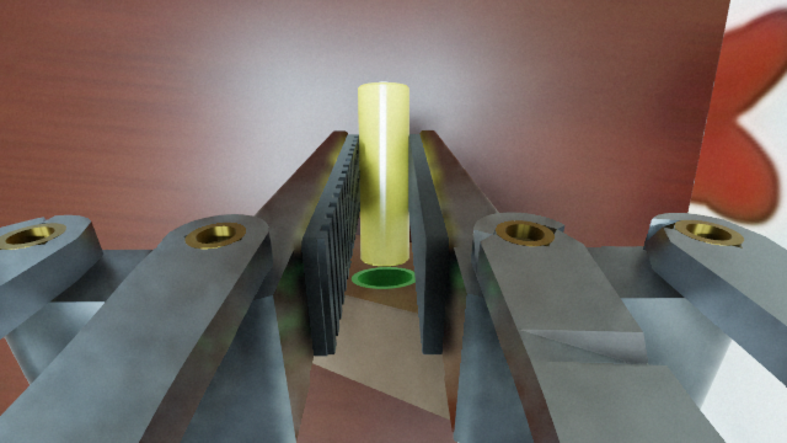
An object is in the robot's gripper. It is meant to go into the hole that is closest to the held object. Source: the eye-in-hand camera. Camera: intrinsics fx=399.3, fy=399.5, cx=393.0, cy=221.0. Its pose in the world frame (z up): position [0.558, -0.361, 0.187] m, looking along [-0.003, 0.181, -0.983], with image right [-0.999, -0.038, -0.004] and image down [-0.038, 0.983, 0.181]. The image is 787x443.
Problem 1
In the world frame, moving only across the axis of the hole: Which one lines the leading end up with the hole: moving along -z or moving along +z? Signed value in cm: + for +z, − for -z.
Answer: -0.93

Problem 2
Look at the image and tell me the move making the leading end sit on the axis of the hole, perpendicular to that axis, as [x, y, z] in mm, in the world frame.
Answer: [0.4, 0.0, -9.3]

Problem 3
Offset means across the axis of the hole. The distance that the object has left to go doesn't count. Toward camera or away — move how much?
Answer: 9.3 mm away from the camera.

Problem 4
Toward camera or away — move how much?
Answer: 9.3 mm away from the camera.

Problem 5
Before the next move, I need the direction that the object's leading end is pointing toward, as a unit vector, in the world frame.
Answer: [-0.04, 1.00, 0.01]

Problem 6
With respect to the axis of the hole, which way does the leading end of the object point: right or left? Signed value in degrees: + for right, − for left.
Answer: -1

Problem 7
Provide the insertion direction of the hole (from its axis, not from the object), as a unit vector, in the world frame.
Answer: [-0.06, 1.00, 0.00]
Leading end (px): [385, 264]
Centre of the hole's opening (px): [385, 277]
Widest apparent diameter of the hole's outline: 55 px
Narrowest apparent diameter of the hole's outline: 17 px
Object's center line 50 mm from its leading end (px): [383, 85]
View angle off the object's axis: 74°
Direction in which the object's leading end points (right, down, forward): [0.00, 0.98, 0.17]
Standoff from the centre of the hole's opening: 0.69 cm
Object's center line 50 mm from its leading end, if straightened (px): [380, 85]
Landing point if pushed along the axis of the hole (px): [385, 287]
